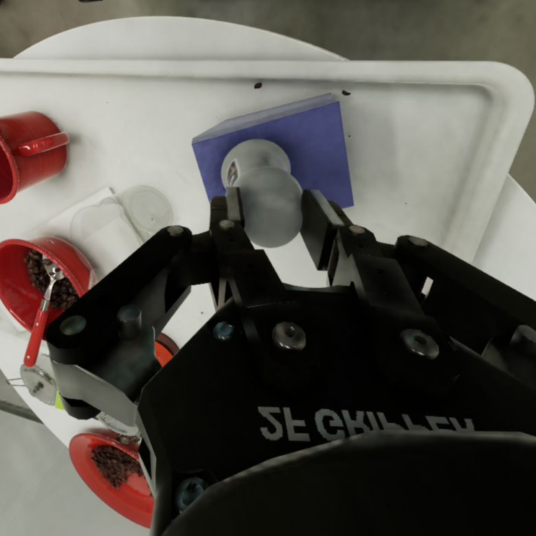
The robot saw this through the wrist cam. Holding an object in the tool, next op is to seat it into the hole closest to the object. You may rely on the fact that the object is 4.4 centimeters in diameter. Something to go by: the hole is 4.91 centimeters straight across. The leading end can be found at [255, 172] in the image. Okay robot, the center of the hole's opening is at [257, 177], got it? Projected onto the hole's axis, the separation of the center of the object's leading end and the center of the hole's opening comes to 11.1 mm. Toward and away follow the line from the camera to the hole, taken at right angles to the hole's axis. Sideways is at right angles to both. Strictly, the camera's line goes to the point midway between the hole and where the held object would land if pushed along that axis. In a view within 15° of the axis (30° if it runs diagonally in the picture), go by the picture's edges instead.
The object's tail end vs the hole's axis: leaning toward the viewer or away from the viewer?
Away
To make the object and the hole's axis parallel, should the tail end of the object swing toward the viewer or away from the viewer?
Toward
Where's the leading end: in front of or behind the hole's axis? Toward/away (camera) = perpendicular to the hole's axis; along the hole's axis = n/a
In front
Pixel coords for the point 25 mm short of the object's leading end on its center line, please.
[260, 186]
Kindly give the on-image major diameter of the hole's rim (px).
73
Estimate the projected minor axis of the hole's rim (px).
68
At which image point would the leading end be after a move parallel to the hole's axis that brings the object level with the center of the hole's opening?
[252, 167]
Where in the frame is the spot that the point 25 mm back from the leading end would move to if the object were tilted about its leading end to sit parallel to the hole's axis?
[261, 183]
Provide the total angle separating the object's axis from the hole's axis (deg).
4
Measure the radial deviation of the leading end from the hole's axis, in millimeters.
7.5
